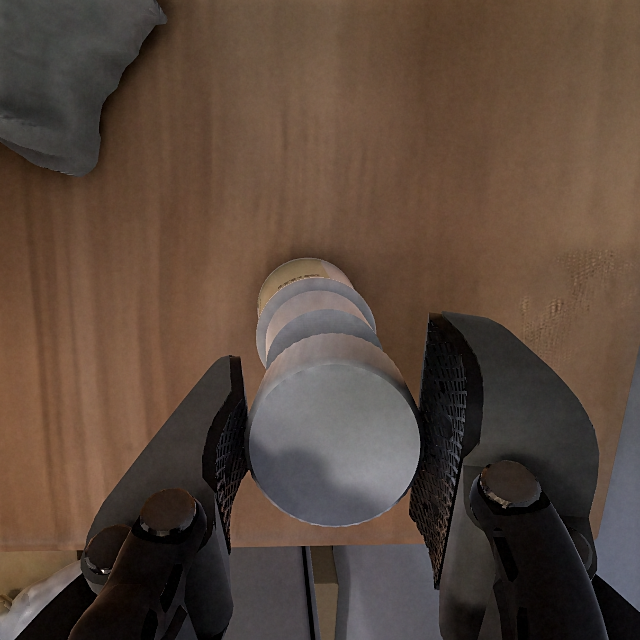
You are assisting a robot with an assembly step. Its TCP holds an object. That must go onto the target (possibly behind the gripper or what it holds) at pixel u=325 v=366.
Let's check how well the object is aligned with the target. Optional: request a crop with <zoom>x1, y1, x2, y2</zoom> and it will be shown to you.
<zoom>200, 260, 440, 500</zoom>
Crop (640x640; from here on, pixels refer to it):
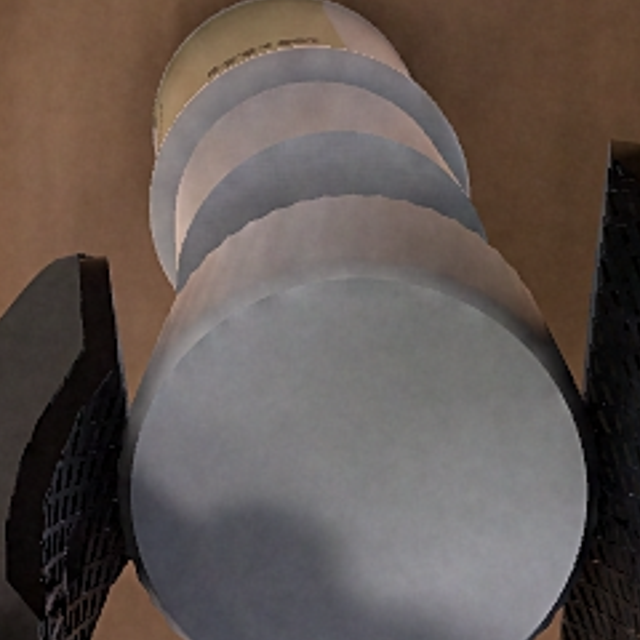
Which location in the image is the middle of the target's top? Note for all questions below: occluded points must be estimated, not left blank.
(335, 284)
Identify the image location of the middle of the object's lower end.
(354, 391)
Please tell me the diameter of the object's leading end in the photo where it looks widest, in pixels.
404 px
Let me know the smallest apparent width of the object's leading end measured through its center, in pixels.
383 px
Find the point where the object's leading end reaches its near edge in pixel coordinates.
(299, 201)
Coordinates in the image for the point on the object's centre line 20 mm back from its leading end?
(357, 478)
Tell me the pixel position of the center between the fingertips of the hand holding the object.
(352, 278)
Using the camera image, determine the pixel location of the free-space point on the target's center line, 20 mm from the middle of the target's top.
(360, 363)
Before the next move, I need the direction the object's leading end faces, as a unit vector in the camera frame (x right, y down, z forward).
[0.01, -0.18, 0.98]
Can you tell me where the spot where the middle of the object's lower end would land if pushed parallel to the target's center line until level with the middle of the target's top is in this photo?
(334, 321)
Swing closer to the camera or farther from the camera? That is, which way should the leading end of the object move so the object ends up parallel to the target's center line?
closer
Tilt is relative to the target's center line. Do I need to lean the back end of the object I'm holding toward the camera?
No.
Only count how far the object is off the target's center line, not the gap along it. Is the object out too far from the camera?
Yes
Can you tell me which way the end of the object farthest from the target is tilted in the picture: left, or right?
Left
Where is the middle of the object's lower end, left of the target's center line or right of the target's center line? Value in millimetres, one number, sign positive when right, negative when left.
-1.2
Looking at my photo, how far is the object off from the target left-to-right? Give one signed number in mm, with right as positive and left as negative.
-1.2 mm
